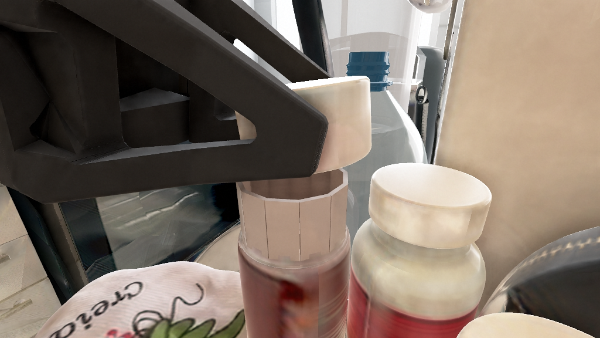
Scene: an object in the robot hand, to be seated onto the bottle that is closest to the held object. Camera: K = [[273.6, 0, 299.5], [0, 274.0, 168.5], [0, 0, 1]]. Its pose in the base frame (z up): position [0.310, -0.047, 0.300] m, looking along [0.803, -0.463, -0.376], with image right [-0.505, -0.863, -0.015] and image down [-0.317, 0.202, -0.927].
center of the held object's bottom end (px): (307, 154)
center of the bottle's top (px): (292, 175)
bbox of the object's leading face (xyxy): [245, 138, 371, 178]
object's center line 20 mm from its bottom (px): (300, 90)
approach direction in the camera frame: [0.01, 0.93, 0.38]
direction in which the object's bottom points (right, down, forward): [0.12, 0.94, 0.33]
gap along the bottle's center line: 4.6 mm
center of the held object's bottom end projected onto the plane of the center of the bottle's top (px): (307, 167)

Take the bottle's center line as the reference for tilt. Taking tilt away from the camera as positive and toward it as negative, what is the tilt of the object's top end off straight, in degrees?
+3°

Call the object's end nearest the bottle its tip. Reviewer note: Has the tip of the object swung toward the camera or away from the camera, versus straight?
The tip has swung 3° toward the camera.

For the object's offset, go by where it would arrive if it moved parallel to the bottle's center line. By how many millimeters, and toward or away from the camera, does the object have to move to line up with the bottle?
6.0 mm toward the camera.

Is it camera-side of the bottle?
No.

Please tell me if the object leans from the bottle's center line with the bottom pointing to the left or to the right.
right

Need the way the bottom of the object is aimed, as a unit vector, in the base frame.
[-0.09, -0.07, -0.99]

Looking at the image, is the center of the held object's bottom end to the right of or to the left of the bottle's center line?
right

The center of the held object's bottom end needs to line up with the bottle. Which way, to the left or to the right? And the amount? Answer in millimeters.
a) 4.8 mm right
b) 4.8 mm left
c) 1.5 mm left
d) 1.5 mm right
b

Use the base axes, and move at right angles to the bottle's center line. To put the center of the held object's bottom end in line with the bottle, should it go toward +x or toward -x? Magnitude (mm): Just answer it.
-x, 2.8 mm

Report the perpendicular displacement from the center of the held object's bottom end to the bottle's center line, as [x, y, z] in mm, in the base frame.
[-2.8, 7.2, 0.0]

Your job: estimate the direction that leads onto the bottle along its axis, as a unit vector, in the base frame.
[0.00, 0.00, -1.00]

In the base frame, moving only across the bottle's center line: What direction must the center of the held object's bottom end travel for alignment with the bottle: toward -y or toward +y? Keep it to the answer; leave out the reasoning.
+y
